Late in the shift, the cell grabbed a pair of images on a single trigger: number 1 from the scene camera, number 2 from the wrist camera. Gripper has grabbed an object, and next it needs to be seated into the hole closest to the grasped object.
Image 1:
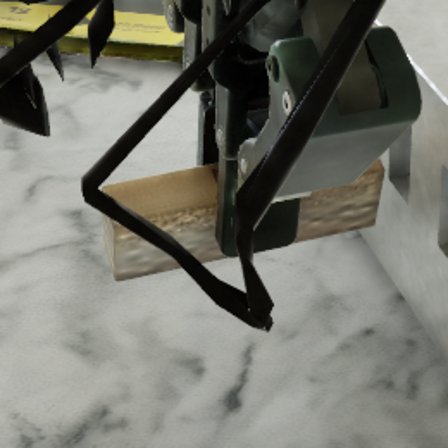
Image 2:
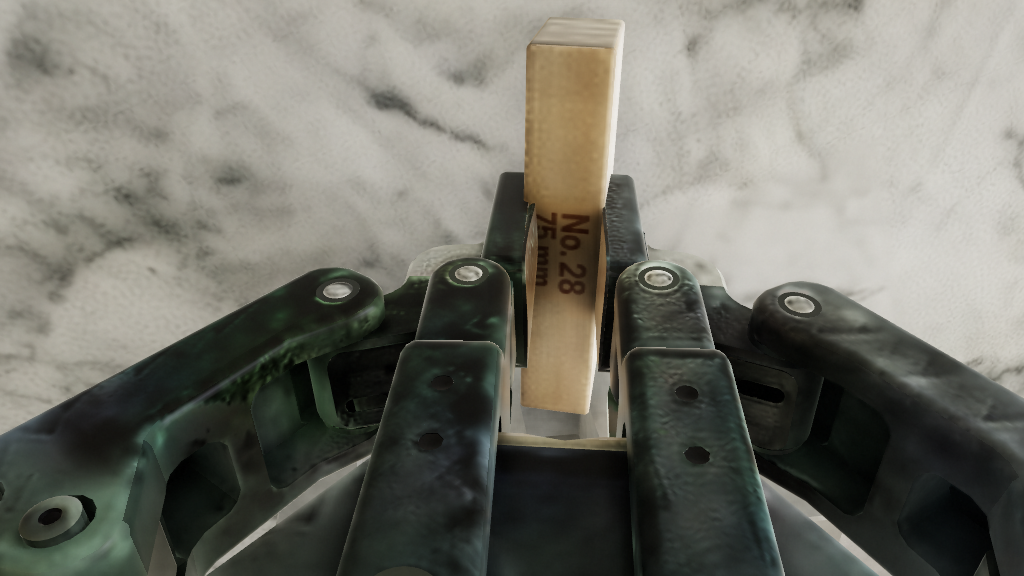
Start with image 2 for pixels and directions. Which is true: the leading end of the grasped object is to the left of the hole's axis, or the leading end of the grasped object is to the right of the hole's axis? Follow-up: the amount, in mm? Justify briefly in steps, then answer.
Leading end at (561, 377), hole at (560, 427)
Gap along the axis ≈ 7.5 mm
Pushed straight in, it lands at (559, 402)
Its miss has a component of 2.8 px left
Scale that way ≈ 4.46 px/mm
Offset = 2.8 / 4.46 = 0.6 mm
Final answer: 0.6 mm left
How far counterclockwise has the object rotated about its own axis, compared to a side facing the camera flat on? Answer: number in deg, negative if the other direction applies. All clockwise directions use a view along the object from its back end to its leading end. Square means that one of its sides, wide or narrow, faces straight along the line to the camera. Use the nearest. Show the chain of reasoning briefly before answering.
Across its leading end, its midline runs from (529, 373) to (593, 381)
Square to the camera, that would run from (528, 375) to (593, 379)
So it's rolled about 6° clockwise
Final answer: -6
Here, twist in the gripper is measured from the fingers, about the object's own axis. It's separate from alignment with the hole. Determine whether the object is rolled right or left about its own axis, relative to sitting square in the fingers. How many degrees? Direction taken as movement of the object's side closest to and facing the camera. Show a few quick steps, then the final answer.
Across its leading end, its midline runs from (529, 373) to (593, 381)
Square in the fingers, that would run from (528, 375) to (593, 378)
So it's rolled about 7° left
Final answer: 7 degrees left
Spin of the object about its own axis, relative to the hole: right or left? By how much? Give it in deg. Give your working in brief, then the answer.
Across its leading end, its midline runs from (529, 373) to (593, 381)
Matched to the hole, that would run from (529, 379) to (592, 374)
So it's rolled about 19° left
Final answer: 19 degrees left
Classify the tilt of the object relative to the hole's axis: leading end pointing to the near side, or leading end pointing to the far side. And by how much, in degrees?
1 degree to the near side
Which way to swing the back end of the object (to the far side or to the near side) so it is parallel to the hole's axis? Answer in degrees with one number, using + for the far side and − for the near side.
-1
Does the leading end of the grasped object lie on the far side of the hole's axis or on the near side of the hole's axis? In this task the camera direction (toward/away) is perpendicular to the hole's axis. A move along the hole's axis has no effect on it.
far side
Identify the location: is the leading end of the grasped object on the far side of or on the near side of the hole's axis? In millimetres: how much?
8.2 mm to the far side
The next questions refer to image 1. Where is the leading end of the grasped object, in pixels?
(372, 179)
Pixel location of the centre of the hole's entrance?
(399, 152)
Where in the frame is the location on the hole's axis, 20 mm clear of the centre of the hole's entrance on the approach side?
(331, 164)
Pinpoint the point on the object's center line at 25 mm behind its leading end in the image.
(287, 197)
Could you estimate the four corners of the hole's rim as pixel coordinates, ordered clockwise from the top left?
(390, 99), (411, 125), (408, 205), (388, 178)
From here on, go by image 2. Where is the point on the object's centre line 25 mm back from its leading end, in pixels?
(566, 280)
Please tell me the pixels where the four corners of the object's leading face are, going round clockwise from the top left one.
(537, 342), (598, 349), (588, 417), (519, 408)
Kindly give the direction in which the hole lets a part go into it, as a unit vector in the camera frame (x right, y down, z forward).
[-0.02, 0.85, 0.53]
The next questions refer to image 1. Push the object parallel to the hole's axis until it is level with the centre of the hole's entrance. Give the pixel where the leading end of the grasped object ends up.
(397, 175)
